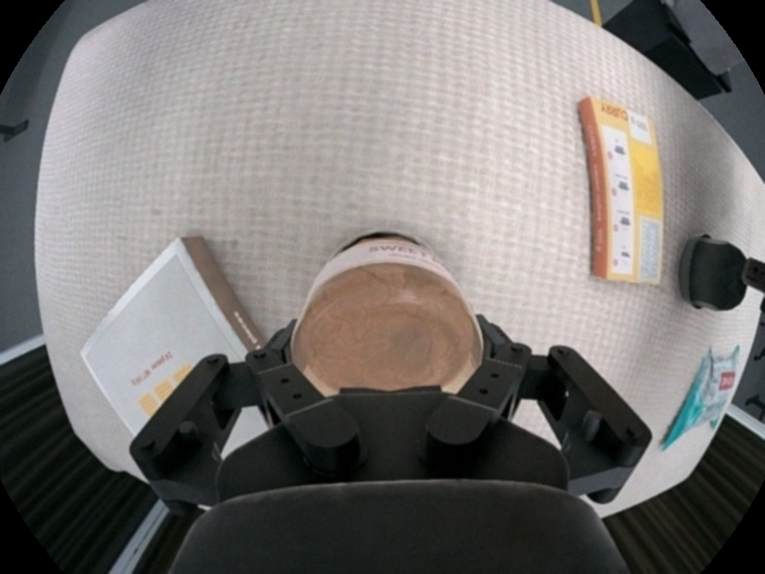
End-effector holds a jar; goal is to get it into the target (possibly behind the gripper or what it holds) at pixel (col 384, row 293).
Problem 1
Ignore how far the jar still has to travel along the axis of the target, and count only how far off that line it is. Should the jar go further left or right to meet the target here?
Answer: left
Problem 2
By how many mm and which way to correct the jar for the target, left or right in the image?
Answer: 1 mm left
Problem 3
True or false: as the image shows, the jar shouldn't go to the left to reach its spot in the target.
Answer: False
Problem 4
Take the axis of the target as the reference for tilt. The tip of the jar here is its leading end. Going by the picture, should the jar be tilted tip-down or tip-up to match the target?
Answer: tip-down
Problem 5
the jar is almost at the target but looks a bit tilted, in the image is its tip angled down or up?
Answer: its tip is angled up.
